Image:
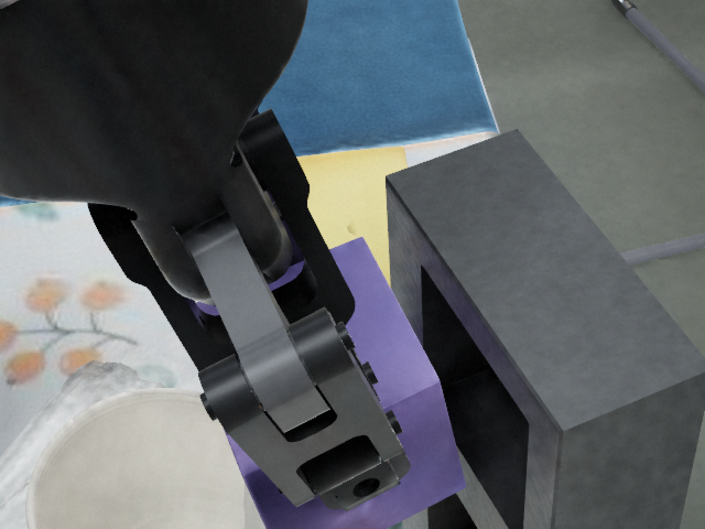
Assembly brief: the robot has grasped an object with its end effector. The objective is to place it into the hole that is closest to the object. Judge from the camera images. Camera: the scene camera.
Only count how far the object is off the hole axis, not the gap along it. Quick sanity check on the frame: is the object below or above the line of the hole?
Above
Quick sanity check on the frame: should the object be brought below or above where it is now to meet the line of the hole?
Below
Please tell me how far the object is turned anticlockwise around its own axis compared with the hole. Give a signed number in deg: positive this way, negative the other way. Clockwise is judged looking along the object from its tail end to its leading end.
-0.3
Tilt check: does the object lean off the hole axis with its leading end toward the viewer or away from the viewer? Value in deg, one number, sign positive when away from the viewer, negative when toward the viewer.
-9.1
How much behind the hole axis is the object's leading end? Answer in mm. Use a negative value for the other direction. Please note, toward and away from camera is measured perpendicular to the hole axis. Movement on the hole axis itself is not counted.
8.0
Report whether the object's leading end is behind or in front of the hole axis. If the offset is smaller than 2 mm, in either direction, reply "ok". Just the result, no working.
Behind
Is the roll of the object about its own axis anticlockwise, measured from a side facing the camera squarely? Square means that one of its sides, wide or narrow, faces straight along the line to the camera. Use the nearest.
Yes
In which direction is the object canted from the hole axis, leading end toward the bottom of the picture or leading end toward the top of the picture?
Up
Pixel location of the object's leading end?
(416, 362)
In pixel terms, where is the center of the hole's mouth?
(471, 407)
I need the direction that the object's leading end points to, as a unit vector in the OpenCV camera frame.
[0.92, -0.39, 0.09]
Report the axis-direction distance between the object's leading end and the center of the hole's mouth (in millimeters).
6.8 mm
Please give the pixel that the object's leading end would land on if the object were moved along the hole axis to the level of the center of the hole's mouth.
(440, 353)
